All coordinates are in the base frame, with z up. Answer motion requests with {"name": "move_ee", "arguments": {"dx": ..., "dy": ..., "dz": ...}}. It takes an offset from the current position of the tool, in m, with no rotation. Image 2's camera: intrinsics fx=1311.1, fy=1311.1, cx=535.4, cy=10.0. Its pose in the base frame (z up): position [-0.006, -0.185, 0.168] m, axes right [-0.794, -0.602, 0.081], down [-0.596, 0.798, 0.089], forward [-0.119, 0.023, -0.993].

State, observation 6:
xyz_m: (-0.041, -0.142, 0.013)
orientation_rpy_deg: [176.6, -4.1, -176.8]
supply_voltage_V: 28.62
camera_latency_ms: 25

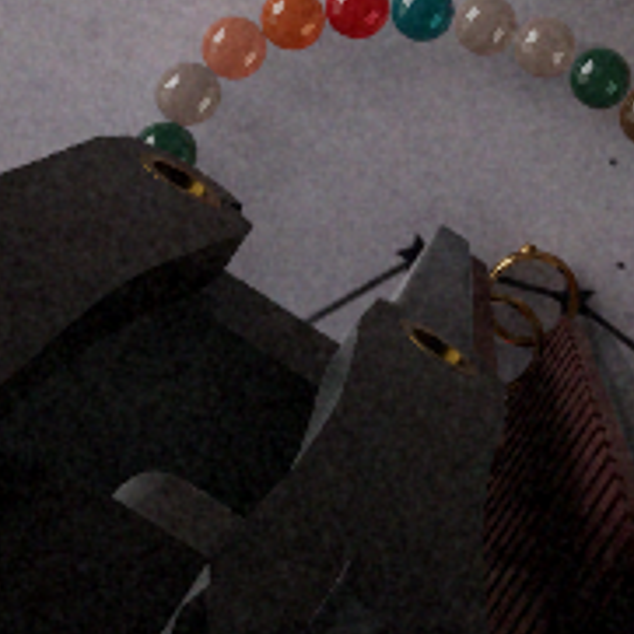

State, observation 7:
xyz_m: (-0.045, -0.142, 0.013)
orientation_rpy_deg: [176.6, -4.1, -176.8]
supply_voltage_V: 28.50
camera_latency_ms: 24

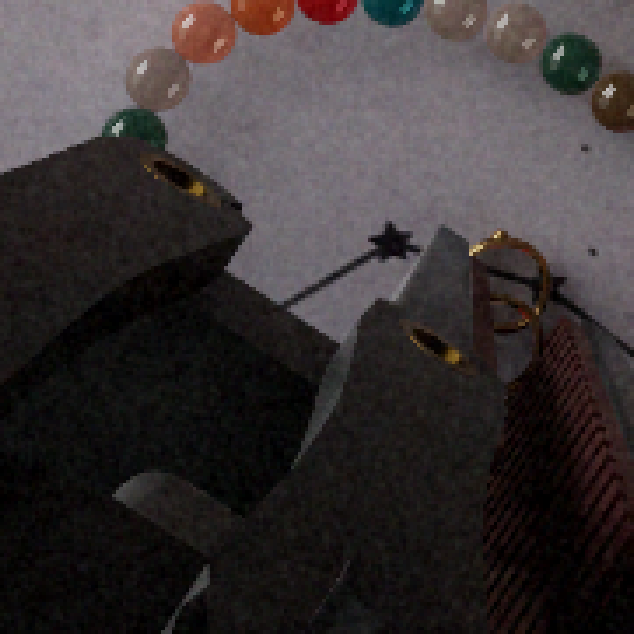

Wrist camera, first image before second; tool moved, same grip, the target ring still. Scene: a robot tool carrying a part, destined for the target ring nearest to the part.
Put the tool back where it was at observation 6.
{"name": "move_ee", "arguments": {"dx": 0.004, "dy": 0.000, "dz": 0.000}}
